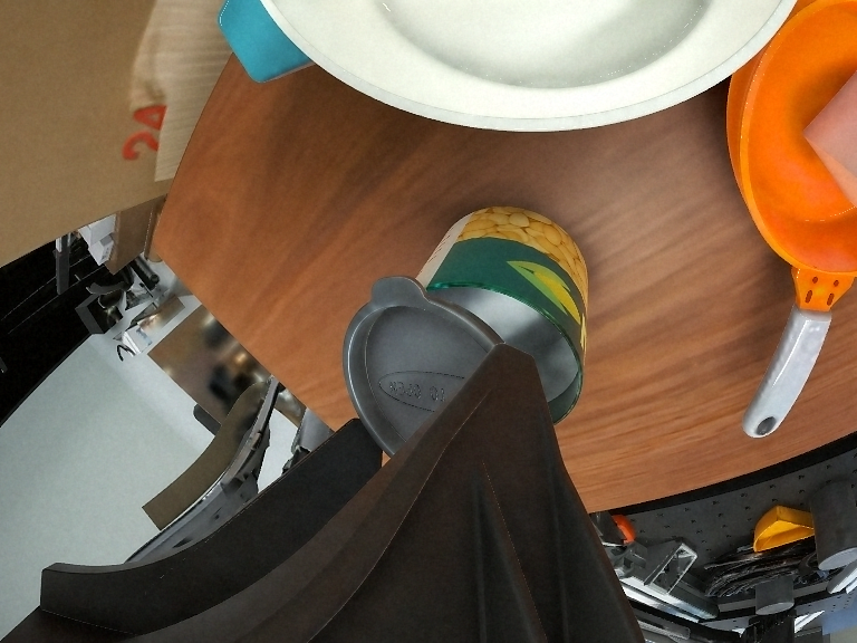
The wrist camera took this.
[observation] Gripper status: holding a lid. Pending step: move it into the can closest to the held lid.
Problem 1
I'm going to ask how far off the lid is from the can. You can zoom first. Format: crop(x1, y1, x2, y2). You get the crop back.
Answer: crop(220, 160, 690, 630)
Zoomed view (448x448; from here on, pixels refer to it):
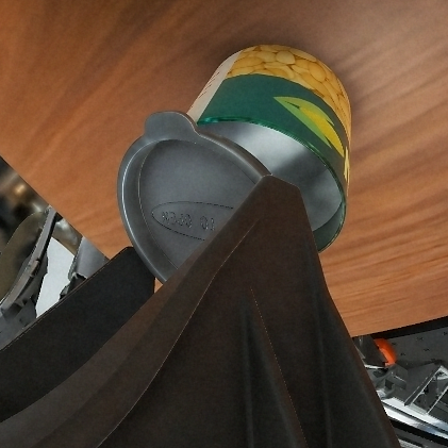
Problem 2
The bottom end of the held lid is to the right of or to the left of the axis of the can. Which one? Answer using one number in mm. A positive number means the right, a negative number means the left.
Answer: -8
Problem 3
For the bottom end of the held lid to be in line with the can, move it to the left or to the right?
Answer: right
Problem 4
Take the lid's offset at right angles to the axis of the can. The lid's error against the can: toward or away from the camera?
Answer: Away
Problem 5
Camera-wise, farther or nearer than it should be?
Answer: Farther
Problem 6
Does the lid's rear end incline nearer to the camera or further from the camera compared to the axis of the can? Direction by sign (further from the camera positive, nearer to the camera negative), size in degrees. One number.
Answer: -8
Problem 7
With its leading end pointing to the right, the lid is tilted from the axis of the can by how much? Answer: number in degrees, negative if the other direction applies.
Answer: 18
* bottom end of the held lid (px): (210, 221)
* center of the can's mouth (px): (246, 203)
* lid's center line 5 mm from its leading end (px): (201, 229)
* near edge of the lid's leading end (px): (243, 145)
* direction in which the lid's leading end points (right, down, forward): [0.58, -0.35, 0.74]
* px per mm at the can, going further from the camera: 2.1
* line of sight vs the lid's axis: 47°
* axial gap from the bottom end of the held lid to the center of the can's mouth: 10 mm
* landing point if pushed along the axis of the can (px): (220, 198)
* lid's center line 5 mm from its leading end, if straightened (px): (205, 232)
